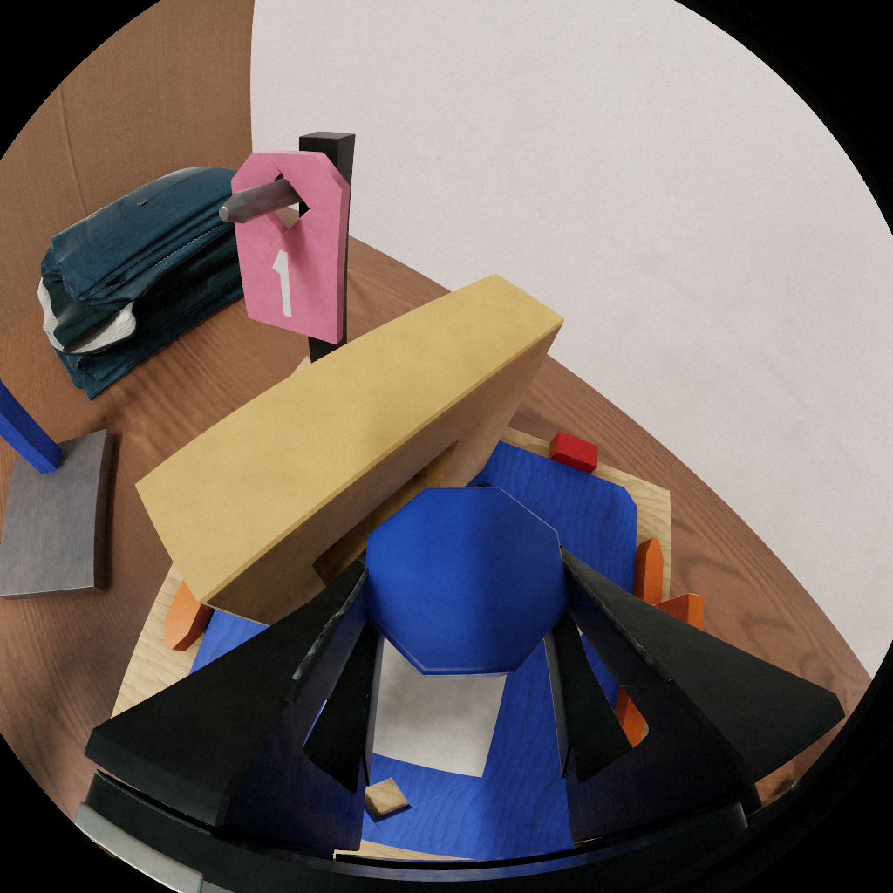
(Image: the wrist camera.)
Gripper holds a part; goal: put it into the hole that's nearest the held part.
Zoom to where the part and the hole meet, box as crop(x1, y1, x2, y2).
crop(210, 430, 590, 810)
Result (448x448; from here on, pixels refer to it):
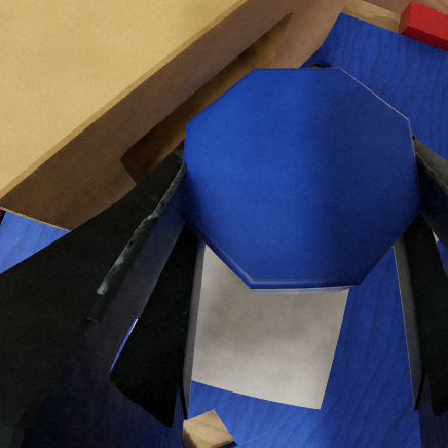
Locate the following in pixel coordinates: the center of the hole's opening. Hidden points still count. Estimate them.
(210, 103)
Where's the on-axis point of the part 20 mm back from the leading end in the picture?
(291, 179)
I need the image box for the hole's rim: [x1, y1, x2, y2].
[118, 8, 294, 186]
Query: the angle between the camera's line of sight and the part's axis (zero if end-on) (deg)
68
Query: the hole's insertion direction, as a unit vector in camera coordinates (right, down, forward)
[-0.73, -0.64, 0.24]
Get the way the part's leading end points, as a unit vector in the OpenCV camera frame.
[-0.72, -0.55, 0.43]
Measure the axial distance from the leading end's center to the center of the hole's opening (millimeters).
5.1
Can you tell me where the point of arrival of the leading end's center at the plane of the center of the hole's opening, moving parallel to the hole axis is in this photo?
(210, 104)
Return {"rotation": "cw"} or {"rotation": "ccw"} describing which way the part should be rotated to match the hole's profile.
{"rotation": "cw"}
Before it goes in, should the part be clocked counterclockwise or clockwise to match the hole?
clockwise
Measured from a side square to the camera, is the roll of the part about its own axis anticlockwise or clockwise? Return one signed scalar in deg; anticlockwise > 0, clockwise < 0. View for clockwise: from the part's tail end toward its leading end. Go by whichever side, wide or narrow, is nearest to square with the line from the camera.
-14
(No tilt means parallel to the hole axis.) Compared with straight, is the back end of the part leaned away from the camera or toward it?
Toward the camera
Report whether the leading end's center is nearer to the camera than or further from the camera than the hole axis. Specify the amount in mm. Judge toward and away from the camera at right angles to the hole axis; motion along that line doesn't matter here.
0.3 mm further
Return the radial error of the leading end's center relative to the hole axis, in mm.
0.3
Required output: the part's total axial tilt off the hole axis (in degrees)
12
